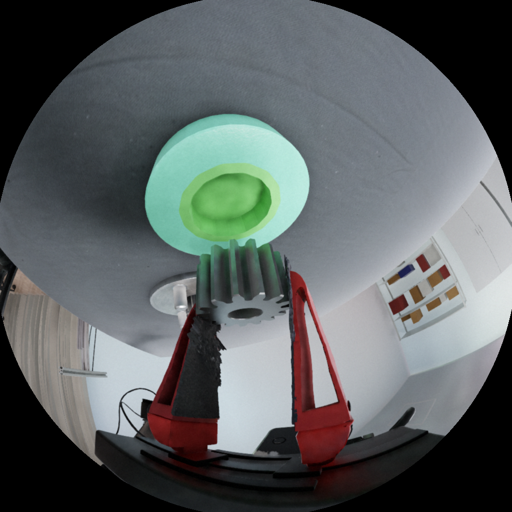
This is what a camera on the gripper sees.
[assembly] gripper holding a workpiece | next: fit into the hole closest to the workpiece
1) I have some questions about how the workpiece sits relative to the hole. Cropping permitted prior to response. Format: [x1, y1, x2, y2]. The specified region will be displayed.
[110, 110, 350, 350]
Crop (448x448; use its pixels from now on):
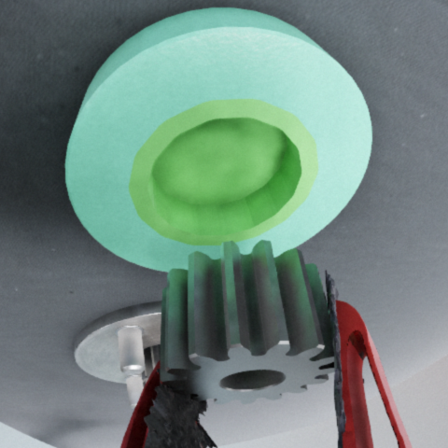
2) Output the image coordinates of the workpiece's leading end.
(242, 291)
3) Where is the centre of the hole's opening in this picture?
(227, 184)
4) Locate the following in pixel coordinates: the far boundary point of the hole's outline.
(238, 232)
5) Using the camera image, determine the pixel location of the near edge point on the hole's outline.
(212, 119)
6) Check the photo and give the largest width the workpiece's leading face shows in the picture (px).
156
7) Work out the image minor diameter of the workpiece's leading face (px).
89
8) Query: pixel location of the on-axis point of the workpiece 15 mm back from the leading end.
(247, 342)
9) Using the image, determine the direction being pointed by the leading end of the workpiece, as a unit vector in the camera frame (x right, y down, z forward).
[-0.14, -0.80, 0.59]
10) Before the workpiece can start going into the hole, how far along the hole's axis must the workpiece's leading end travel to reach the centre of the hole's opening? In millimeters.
29.7 mm
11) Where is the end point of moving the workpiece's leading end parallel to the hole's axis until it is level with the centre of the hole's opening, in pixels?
(222, 212)
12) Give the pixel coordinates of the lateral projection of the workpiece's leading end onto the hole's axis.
(249, 266)
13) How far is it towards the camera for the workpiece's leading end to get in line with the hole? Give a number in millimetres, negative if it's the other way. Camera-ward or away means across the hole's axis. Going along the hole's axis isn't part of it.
+11.3
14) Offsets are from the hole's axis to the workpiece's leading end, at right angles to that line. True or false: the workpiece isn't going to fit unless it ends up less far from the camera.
True
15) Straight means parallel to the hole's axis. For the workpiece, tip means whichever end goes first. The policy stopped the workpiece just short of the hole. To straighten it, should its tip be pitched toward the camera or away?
Its tip should be pitched toward the camera.
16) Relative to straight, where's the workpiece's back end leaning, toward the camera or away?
It's leaning toward the camera.
